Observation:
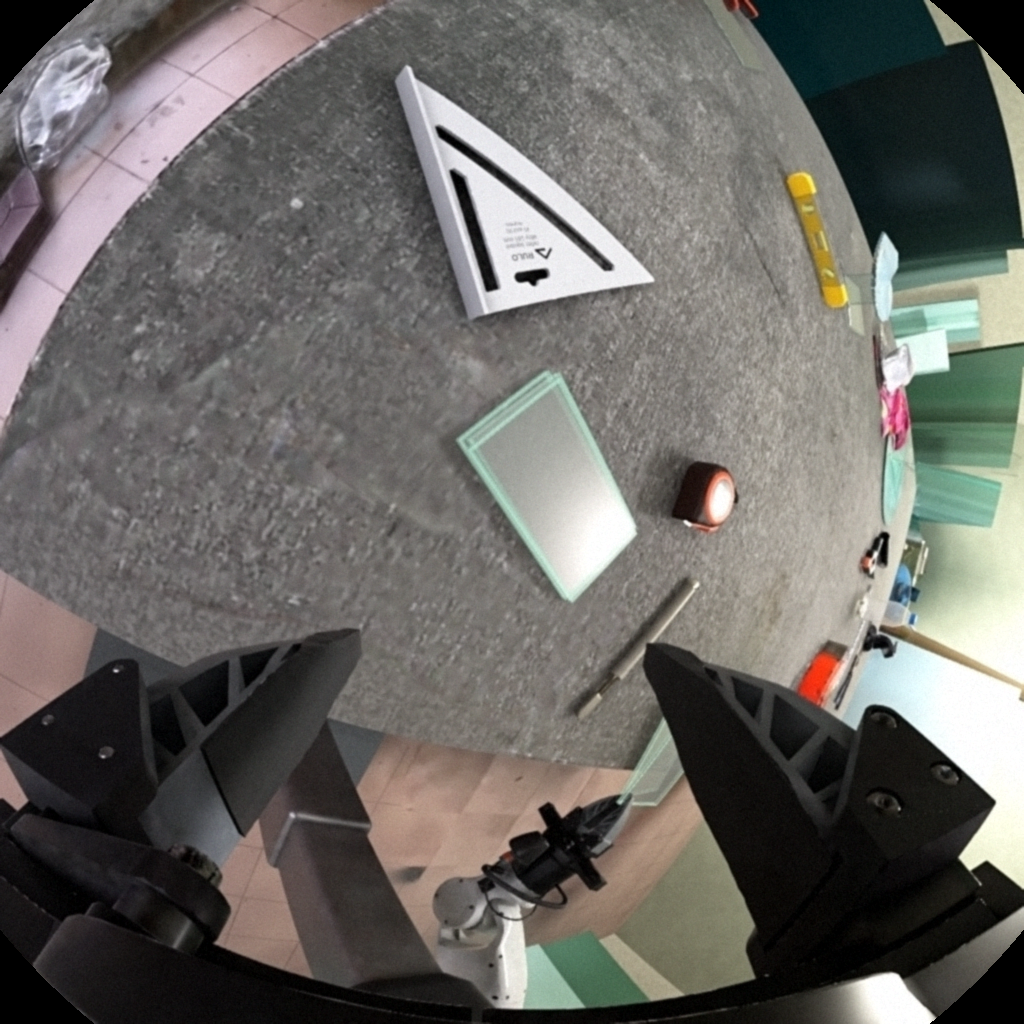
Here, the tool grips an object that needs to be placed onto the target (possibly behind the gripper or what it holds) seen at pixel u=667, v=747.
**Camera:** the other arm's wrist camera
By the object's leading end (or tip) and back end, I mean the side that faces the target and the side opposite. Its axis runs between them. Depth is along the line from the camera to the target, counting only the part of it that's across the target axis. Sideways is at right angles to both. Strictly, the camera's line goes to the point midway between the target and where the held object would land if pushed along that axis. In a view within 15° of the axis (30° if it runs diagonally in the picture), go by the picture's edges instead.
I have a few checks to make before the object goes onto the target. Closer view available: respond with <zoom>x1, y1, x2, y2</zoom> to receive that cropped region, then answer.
<zoom>590, 670, 790, 870</zoom>
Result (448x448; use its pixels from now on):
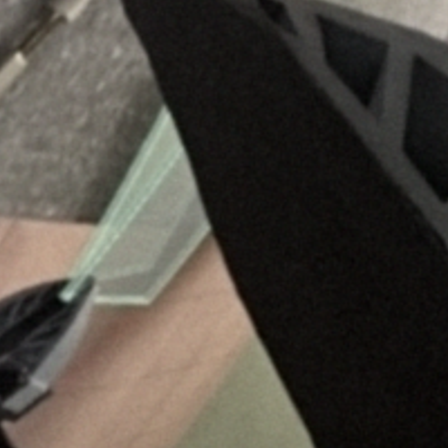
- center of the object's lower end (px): [181, 200]
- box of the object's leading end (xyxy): [55, 80, 295, 299]
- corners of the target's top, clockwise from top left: [197, 53], [263, 62], [148, 273], [69, 286]
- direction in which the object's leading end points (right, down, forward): [-0.39, -0.25, 0.89]
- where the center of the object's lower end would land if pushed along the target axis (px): [159, 186]
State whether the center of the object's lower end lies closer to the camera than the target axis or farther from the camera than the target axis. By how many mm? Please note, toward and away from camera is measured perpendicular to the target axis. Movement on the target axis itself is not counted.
Can't tell exactly from this view: probably between 9.0 mm closer and 5.0 mm farther. I'd look again from closer, or from another side.
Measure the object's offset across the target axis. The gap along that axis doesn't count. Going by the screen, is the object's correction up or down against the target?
The correction is up on the screen.
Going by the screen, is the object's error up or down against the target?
The error is down on the screen.
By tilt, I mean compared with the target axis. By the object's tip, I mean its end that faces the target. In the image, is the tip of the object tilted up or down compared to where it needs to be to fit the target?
up
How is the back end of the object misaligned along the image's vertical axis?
Tilted down
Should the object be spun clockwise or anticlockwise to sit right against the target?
anticlockwise
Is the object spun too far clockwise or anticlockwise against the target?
clockwise
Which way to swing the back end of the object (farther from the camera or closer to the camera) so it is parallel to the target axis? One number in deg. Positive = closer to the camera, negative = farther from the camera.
-5
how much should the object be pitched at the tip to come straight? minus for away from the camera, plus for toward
+5°
